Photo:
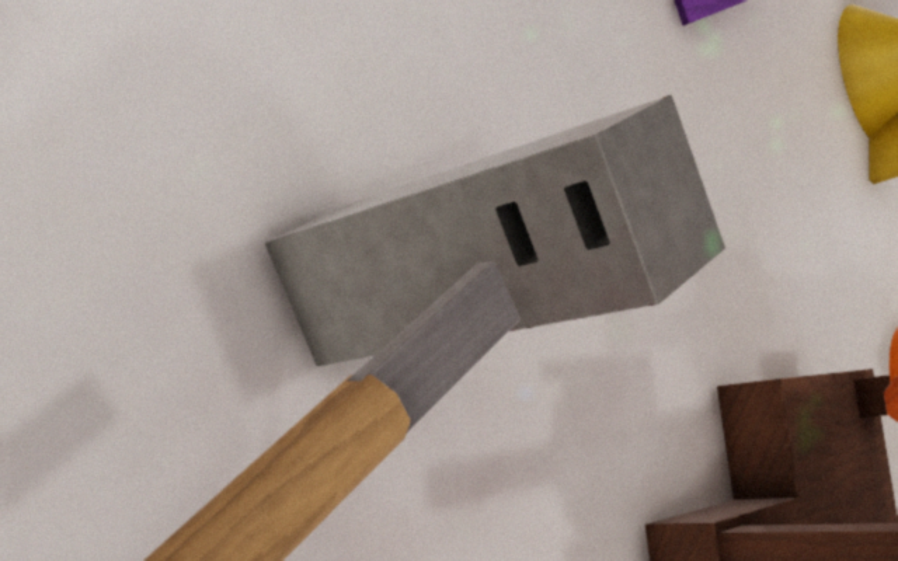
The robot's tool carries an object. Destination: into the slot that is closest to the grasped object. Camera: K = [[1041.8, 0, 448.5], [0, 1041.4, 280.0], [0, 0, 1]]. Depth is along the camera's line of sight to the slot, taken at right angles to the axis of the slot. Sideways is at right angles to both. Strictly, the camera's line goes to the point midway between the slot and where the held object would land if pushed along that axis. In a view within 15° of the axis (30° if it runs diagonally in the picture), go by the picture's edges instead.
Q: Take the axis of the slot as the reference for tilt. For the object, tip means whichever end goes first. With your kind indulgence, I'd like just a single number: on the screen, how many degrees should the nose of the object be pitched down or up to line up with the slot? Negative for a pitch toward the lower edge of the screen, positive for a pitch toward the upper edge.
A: -8°
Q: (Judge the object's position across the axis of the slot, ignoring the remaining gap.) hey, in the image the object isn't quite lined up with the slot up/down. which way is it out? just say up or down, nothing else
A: down
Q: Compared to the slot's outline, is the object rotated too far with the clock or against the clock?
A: with
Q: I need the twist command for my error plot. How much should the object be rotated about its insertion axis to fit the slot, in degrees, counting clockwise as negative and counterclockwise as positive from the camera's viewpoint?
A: 5°
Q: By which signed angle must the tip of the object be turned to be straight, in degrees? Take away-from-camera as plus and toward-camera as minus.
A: +8°
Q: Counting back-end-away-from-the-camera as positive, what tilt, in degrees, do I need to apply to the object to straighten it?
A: -8 degrees
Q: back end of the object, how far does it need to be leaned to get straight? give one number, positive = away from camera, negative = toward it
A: -8°
